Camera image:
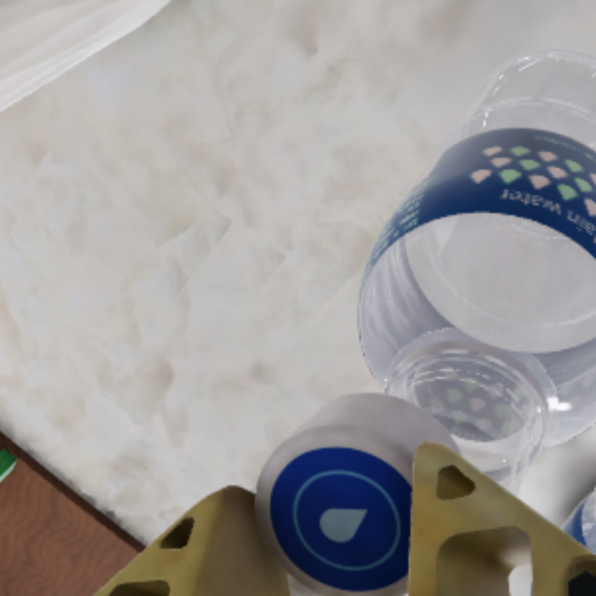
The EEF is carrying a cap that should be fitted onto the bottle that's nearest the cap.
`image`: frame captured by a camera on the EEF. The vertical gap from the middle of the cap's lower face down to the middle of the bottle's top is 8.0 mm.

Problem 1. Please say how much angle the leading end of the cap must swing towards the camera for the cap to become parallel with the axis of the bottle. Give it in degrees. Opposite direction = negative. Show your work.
If it were straight, the cap would be seen about 45° from end-on
It's seen about 30° from end-on
Its back end leans 45 - 30 = 15° nearer to the camera, so its leading end points further from the camera
Final answer: 15
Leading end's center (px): (375, 481)
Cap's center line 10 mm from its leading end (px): (356, 507)
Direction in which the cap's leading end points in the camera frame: [0.36, -0.13, 0.92]
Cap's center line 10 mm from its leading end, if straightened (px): (356, 522)
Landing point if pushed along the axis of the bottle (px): (390, 451)
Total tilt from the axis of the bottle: 17 degrees
